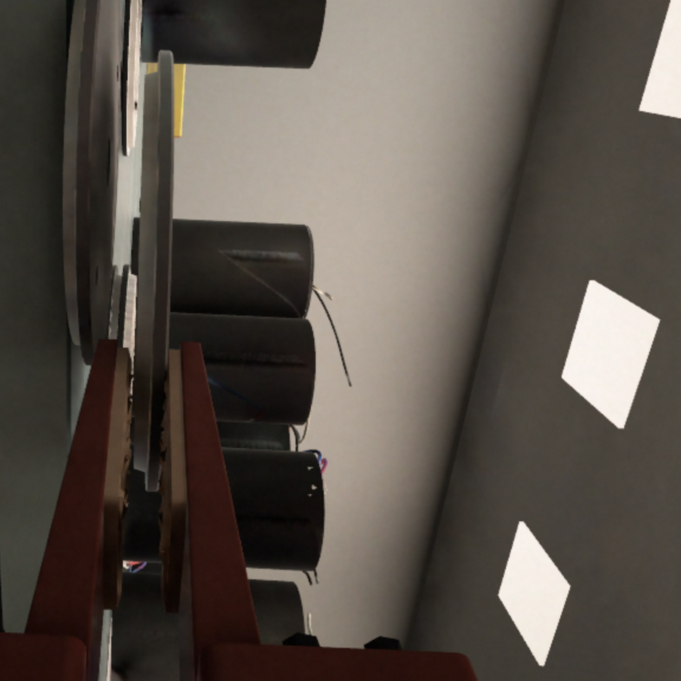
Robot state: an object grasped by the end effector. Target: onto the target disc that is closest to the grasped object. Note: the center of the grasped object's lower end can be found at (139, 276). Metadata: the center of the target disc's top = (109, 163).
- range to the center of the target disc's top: 18.0 cm
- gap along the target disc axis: 0.84 cm
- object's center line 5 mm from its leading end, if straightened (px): (161, 277)
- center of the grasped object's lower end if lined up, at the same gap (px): (145, 165)
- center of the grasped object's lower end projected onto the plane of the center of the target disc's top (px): (101, 274)
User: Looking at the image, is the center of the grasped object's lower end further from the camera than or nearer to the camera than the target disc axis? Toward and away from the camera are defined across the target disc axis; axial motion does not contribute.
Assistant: nearer
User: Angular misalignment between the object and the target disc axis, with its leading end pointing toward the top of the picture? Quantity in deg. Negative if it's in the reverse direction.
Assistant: -1
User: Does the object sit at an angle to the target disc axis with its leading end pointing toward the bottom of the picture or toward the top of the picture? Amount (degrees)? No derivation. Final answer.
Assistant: down, 1°
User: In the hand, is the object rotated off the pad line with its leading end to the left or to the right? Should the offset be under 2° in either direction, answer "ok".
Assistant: left
